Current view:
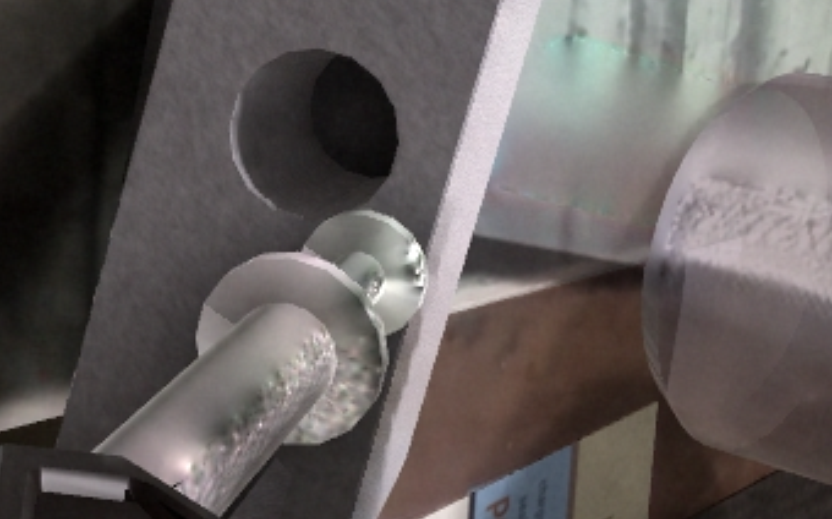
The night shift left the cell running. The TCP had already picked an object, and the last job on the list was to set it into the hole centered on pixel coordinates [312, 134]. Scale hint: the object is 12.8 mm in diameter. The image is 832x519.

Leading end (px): [365, 271]
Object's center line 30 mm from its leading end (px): [224, 416]
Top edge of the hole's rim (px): [313, 47]
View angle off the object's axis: 23°
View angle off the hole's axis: 13°
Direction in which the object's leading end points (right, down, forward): [0.35, -0.19, 0.92]

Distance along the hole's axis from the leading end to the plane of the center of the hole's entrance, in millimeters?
Hard to tell from nearly end-on: probably 0 to 9 mm. A look from the side would help.
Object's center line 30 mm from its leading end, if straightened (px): [278, 359]
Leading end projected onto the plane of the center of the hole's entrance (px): [375, 261]

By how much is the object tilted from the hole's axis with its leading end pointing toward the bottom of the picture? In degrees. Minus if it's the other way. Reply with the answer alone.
-7

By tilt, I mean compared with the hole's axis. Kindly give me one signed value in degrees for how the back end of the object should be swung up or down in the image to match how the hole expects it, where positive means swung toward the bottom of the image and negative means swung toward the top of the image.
-7°

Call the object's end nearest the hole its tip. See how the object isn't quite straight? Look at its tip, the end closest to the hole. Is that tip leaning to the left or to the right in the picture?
Right

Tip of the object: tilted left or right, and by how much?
Right by 6°

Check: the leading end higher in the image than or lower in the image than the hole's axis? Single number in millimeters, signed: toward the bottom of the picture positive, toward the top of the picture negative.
+10.1

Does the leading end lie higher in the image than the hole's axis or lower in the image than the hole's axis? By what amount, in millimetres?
Lower, 10.1 mm
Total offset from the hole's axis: 11.4 mm
